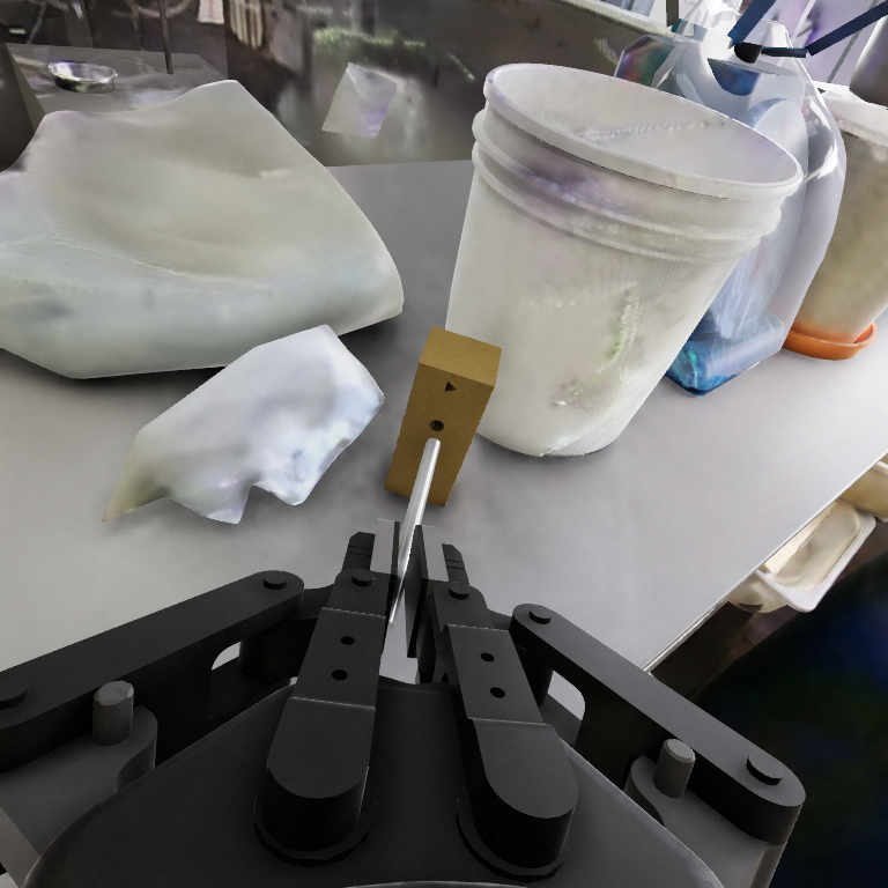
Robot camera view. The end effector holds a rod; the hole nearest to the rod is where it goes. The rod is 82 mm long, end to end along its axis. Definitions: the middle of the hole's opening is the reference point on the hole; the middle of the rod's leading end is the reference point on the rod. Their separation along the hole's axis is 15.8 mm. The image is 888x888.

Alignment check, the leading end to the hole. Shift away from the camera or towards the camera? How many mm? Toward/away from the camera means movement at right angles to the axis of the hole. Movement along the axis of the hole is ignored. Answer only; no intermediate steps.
4.6 mm away
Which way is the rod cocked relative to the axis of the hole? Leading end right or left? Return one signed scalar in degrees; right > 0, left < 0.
0
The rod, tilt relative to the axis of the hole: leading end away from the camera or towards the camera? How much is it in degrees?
2° away
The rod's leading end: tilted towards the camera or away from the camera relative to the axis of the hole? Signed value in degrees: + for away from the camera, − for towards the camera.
+2
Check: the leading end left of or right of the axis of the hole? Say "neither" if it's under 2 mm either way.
neither
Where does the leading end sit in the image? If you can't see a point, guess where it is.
(433, 443)
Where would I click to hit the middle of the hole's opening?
(436, 425)
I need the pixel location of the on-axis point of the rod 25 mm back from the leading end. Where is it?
(421, 487)
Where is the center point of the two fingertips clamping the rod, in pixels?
(402, 561)
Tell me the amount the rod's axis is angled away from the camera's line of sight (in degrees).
42
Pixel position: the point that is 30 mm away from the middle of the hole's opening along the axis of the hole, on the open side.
(422, 475)
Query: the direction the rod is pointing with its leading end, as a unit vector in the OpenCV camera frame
[0.16, -0.65, 0.74]
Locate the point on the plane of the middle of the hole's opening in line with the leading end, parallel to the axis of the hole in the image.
(440, 418)
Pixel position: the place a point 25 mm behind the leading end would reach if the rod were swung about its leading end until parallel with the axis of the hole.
(420, 488)
